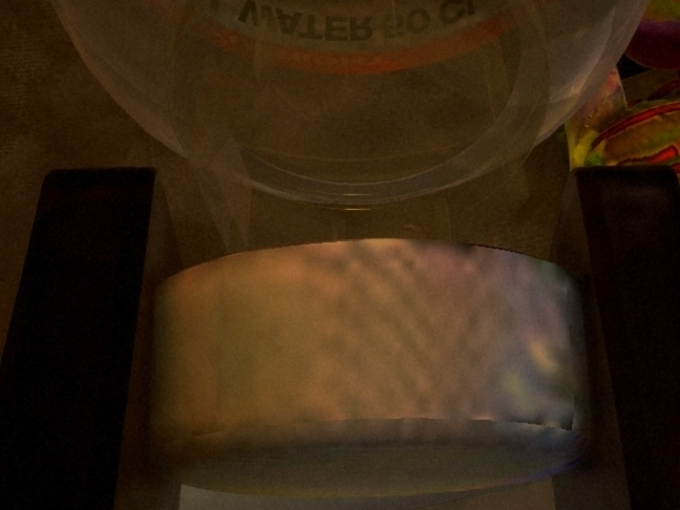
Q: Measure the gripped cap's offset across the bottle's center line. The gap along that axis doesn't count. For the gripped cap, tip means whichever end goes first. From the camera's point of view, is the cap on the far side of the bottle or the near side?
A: The far side

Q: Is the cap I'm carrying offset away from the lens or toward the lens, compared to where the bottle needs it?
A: It's offset away from the lens.

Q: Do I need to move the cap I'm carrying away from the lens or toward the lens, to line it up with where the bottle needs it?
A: I need to move it toward the lens.

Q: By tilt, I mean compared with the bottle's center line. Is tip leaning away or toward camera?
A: toward

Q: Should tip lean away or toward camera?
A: away

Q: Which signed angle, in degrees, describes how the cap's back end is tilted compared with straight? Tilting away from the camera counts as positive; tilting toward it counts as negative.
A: +26°
